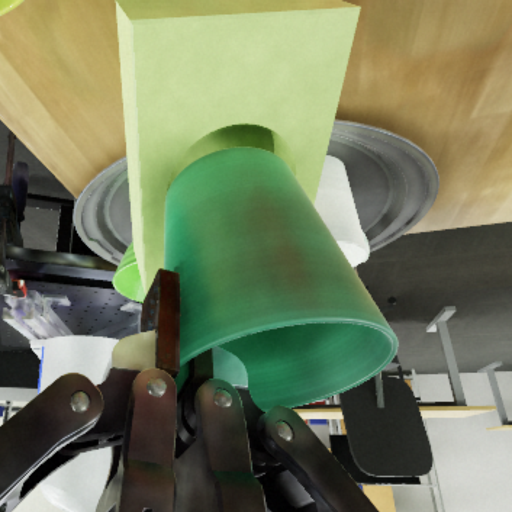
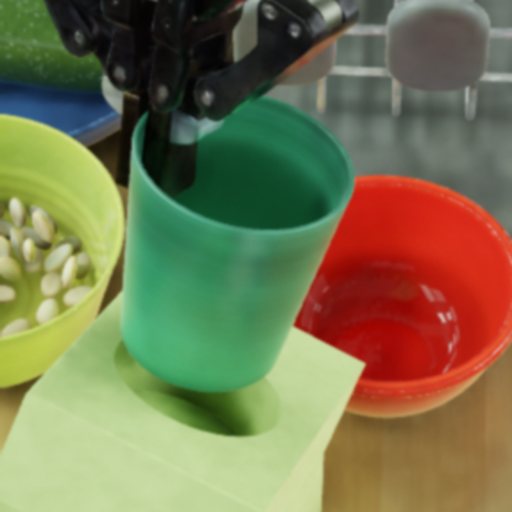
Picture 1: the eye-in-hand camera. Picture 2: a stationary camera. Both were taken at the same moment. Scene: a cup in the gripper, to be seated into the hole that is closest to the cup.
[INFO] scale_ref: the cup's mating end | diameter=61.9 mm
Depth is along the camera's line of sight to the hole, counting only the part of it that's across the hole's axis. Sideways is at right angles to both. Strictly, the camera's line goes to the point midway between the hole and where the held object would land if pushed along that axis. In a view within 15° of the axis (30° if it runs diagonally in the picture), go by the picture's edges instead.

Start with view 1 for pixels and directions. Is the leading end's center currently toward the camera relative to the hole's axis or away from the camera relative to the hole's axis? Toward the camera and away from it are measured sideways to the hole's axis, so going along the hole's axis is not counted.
toward

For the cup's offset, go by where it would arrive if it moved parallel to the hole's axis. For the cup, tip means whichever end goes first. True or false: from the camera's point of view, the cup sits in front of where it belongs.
True

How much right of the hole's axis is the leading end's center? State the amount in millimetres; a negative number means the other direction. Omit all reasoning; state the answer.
-3.1

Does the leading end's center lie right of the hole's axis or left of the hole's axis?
left

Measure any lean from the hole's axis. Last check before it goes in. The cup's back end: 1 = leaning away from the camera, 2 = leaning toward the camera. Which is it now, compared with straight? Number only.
1

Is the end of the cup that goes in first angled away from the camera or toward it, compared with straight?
toward

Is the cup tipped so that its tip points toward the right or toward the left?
Its tip points toward the right.

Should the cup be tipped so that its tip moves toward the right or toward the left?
Its tip should move toward the left.
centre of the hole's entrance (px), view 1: (232, 189)
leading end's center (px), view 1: (228, 195)
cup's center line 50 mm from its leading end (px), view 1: (254, 292)
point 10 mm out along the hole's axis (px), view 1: (239, 200)
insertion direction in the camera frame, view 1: [-0.20, -0.62, 0.76]
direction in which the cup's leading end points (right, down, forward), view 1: [-0.11, -0.80, 0.59]
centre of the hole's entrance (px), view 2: (198, 382)
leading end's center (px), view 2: (199, 340)
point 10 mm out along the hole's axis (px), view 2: (209, 359)
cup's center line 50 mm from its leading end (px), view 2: (226, 232)
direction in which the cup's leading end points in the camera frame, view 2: [-0.26, 0.75, 0.62]
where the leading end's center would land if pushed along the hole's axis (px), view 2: (186, 369)
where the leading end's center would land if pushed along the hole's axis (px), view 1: (219, 182)

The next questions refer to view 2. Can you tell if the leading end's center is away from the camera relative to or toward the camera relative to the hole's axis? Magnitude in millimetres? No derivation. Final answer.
away, 5.4 mm

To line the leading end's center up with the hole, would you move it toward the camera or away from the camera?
toward

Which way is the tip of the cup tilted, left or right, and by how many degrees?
Right, 7 degrees

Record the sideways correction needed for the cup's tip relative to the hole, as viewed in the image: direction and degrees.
Left, 7°
